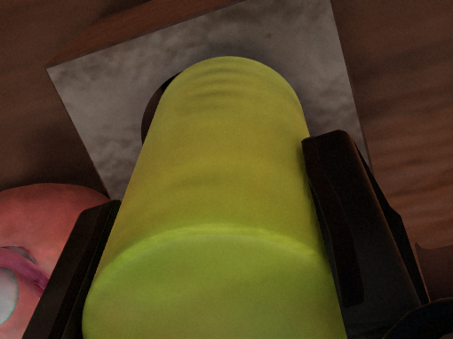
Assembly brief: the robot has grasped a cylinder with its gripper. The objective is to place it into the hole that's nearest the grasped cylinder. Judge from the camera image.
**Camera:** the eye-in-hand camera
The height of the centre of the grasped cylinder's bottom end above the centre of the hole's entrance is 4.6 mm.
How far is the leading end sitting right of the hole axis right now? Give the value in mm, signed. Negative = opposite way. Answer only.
2.6
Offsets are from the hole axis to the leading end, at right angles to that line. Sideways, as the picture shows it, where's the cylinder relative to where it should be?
Too far right
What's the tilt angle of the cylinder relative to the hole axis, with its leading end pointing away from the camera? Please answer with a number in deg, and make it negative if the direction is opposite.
0
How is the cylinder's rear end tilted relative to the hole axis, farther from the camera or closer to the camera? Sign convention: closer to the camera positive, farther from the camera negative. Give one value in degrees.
0
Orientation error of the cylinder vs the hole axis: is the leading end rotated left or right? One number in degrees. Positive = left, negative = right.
0
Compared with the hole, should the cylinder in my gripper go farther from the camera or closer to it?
It should go farther from the camera.
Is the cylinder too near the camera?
Yes
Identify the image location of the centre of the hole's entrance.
(216, 137)
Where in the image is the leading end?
(229, 127)
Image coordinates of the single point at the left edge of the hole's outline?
(141, 133)
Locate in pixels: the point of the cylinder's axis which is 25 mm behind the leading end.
(227, 189)
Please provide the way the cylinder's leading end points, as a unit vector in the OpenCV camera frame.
[0.02, -0.47, 0.88]
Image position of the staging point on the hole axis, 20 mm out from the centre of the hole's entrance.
(212, 183)
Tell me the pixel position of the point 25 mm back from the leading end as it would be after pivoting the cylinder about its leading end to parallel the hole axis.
(227, 189)
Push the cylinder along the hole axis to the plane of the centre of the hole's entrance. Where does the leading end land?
(229, 119)
